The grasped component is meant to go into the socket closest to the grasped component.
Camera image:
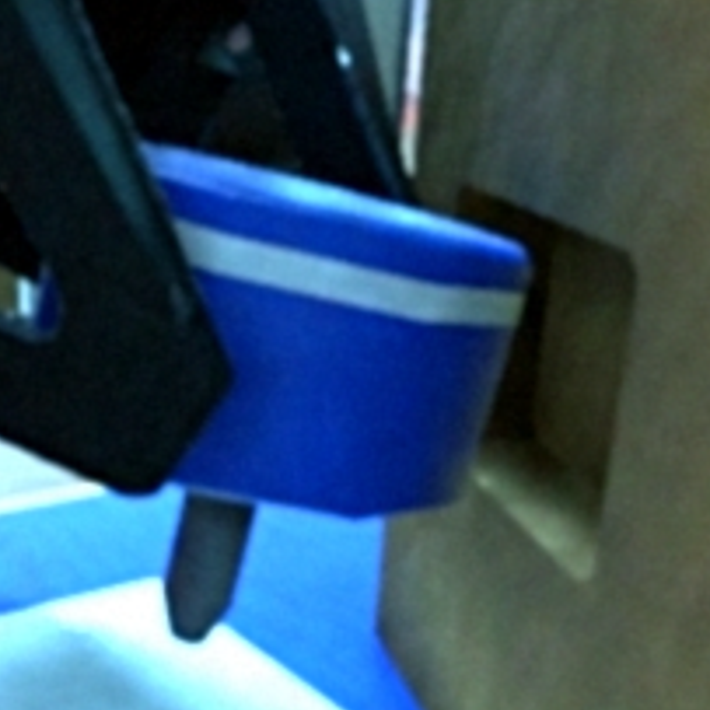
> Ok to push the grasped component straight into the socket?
Not yet. Swing the grasped component's back end 12° down in the image, pivoting on its leading end. Roll it 3° clockwise, as seen from its back end. Then push it straight in.

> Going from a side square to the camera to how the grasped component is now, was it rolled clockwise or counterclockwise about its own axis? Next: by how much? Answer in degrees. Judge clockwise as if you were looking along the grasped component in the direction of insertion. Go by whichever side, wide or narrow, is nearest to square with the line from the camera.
8° clockwise

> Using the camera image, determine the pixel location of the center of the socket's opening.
(516, 363)

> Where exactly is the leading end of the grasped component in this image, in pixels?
(469, 367)

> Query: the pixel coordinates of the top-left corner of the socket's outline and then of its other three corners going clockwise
(458, 179), (641, 256), (589, 592), (433, 435)

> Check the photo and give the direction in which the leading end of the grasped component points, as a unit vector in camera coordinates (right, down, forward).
[0.96, 0.17, 0.22]

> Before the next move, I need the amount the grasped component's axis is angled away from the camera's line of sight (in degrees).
71

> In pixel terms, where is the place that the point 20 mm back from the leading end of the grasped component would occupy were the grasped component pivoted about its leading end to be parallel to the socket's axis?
(279, 368)

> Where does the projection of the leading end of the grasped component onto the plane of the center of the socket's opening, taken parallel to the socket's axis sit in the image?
(516, 366)
